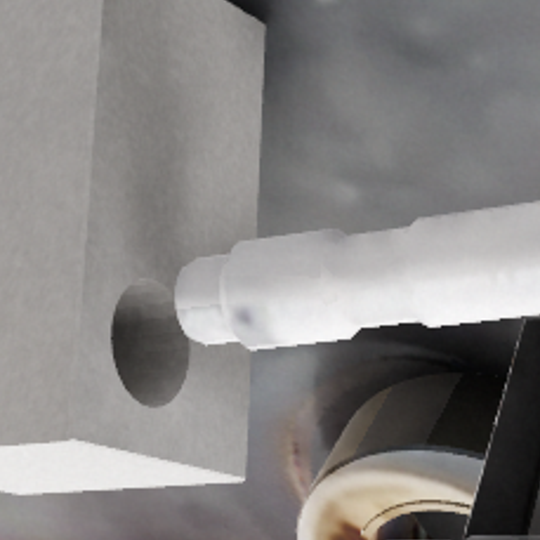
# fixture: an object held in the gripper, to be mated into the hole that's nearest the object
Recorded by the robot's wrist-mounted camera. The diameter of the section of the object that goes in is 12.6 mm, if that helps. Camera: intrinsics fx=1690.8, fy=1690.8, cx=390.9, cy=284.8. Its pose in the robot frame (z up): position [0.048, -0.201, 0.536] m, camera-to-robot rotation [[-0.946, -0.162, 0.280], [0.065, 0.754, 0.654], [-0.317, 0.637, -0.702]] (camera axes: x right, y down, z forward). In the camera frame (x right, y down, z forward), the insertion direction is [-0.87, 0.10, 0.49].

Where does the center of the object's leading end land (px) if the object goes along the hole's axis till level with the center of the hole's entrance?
(157, 307)
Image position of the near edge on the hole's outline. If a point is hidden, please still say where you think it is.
(110, 348)
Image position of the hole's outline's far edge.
(190, 337)
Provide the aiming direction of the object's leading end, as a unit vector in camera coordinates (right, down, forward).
[-0.94, 0.12, 0.33]
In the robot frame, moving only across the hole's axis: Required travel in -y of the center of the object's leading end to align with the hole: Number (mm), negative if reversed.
-2
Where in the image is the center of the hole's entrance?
(151, 342)
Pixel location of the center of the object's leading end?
(189, 303)
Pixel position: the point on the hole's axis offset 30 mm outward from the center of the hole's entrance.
(371, 318)
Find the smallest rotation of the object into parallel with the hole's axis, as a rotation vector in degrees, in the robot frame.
[-3, 8, 6]
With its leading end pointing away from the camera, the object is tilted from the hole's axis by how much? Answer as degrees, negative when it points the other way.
-10
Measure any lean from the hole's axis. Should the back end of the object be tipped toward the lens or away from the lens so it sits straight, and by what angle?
Toward the lens, 10°
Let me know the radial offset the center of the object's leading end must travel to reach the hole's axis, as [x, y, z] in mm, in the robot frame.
[-0.7, 2.1, 3.9]
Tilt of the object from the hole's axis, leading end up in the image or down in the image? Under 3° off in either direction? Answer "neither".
neither
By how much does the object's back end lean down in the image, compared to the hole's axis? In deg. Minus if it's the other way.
-1
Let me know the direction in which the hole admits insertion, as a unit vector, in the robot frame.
[0.94, 0.34, 0.00]
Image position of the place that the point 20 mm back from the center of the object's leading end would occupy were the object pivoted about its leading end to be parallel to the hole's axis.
(334, 285)
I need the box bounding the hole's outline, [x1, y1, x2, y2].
[110, 278, 190, 408]
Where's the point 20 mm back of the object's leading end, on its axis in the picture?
(347, 282)
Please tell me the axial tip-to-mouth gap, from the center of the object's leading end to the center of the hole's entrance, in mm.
5 mm
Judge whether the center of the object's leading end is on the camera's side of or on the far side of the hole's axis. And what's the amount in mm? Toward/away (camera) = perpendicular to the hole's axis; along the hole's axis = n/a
far side, 2 mm
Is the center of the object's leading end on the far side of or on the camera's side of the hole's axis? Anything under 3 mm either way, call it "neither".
neither
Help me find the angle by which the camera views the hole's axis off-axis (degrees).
53°
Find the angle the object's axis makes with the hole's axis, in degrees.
10°
